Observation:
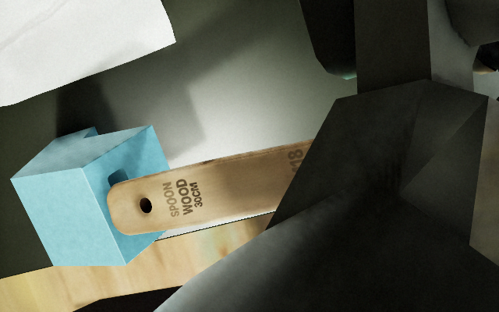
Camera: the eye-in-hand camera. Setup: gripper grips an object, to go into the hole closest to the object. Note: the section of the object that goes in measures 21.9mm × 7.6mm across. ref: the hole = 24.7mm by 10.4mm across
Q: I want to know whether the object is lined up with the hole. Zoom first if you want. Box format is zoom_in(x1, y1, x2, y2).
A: zoom_in(40, 12, 340, 312)
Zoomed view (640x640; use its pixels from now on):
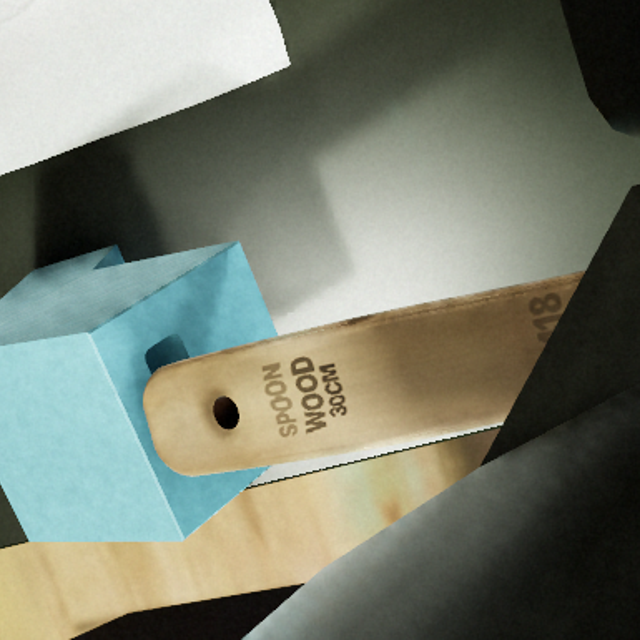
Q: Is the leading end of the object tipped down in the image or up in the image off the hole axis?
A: down
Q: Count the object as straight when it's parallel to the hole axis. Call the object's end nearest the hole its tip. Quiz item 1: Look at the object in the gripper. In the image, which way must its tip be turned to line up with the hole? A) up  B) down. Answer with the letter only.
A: A
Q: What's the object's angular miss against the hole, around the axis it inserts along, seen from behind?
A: 14.2 degrees clockwise
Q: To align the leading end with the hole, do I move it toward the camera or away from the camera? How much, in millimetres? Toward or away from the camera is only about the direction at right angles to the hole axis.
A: 9 mm away
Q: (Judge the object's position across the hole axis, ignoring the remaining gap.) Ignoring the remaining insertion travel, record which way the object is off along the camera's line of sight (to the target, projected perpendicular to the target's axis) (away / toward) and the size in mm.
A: Toward, 9 mm
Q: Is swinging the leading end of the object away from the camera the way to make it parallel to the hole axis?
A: yes
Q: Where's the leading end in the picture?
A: (158, 424)
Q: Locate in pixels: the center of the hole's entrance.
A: (184, 397)
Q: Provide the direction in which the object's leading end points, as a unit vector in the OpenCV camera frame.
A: [-0.81, 0.19, 0.56]
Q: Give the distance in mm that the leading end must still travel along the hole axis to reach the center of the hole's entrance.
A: 2 mm
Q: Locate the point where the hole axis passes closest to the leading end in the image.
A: (191, 396)
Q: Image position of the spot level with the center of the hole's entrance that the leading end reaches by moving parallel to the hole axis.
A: (151, 424)
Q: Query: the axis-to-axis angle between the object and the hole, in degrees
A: 5.1
